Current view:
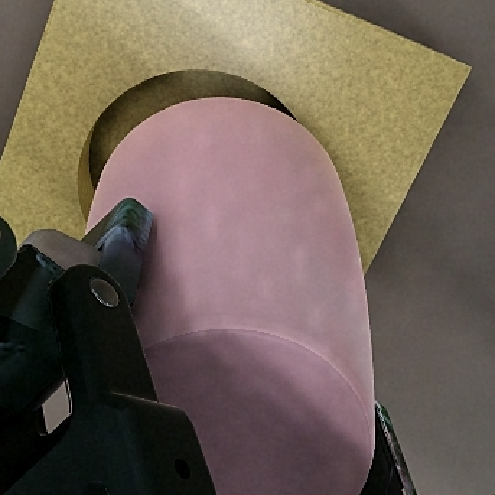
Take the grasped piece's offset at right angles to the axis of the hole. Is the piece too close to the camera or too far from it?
Too far

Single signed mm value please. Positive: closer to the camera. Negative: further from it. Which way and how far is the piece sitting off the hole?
-4.1

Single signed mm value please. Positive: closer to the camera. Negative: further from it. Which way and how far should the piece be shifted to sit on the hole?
4.1

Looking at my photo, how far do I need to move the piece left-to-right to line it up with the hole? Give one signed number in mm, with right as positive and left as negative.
-7.4 mm

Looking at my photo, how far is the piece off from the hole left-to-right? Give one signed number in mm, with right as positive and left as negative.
+7.4 mm
